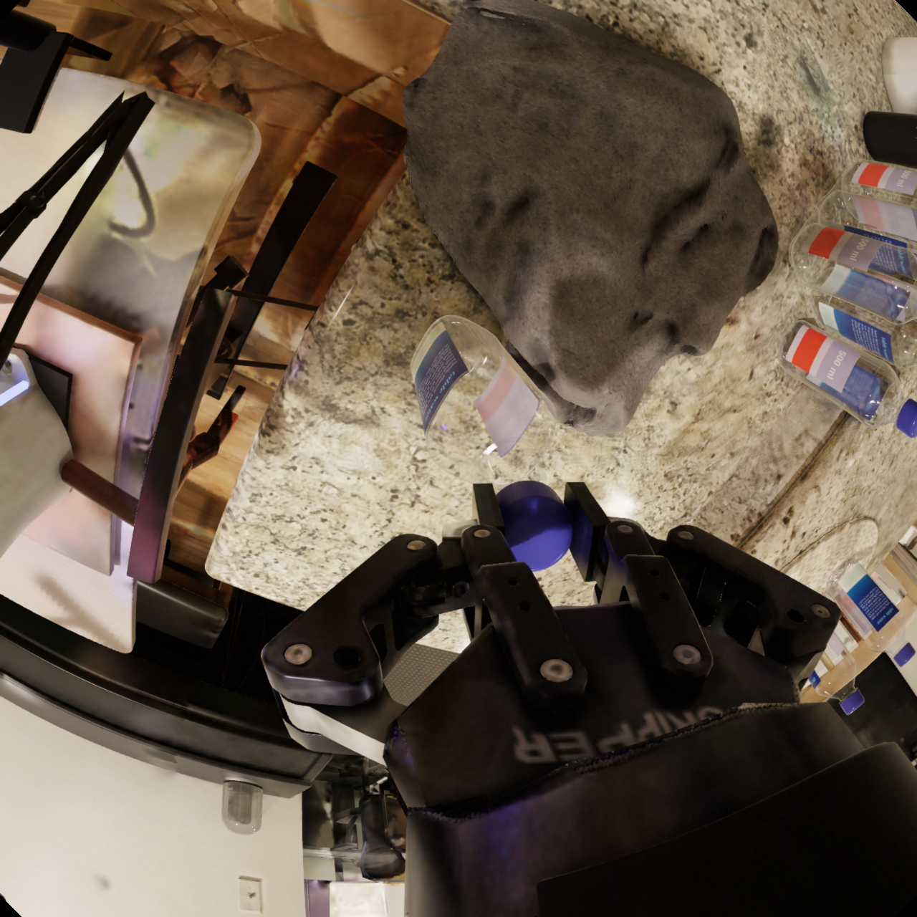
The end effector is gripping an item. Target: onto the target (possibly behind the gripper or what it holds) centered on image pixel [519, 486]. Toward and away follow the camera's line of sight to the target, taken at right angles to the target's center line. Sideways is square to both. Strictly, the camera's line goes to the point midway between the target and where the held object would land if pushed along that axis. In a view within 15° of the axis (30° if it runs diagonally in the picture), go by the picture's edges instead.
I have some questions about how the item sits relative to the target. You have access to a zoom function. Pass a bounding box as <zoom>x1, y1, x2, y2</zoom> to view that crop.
<zoom>440, 420, 600, 580</zoom>
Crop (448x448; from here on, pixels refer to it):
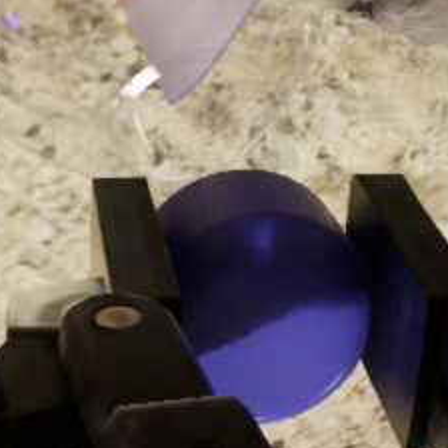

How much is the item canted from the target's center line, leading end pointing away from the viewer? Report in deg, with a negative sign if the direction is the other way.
18

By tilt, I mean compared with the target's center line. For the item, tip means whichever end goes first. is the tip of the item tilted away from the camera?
yes
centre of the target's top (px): (221, 185)
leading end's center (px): (238, 272)
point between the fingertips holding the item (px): (244, 238)
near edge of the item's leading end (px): (195, 179)
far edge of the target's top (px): (246, 241)
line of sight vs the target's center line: 40 degrees
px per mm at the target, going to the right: 6.5
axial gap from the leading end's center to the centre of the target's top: 19 mm
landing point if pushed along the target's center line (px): (203, 193)
